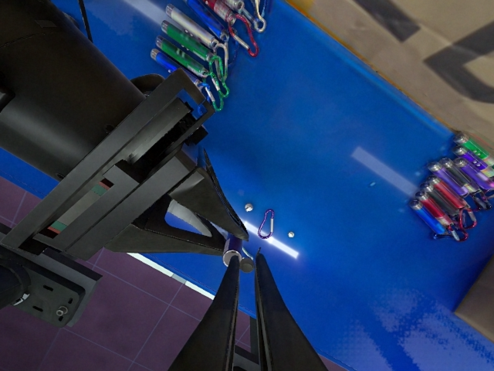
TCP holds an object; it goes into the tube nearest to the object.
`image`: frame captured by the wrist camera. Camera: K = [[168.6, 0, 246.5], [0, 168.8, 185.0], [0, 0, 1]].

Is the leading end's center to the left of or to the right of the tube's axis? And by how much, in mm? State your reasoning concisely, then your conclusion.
Leading end at (247, 263), tube at (232, 258)
Gap along the axis ≈ 8.3 mm
Pushed straight in, it lands at (247, 255)
Its miss has a component of 14.4 px to the right
Scale that way ≈ 1.56 px/mm
Offset = 14.4 / 1.56 = 9.2 mm
=> 9.2 mm right
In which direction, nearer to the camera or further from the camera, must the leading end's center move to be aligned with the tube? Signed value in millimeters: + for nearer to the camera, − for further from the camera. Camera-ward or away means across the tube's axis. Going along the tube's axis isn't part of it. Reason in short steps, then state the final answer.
Leading end at (247, 263), tube at (232, 258)
Gap along the axis ≈ 8.3 mm
Pushed straight in, it lands at (247, 255)
Its miss has a component of 4.3 px nearer to the camera
Scale that way ≈ 1.43 px/mm
Offset = 4.3 / 1.43 = 3.0 mm
=> -3.0
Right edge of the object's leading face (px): (254, 263)
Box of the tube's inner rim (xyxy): [224, 251, 240, 266]
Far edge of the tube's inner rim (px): (231, 266)
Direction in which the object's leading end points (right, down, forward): [0.01, -0.31, 0.95]
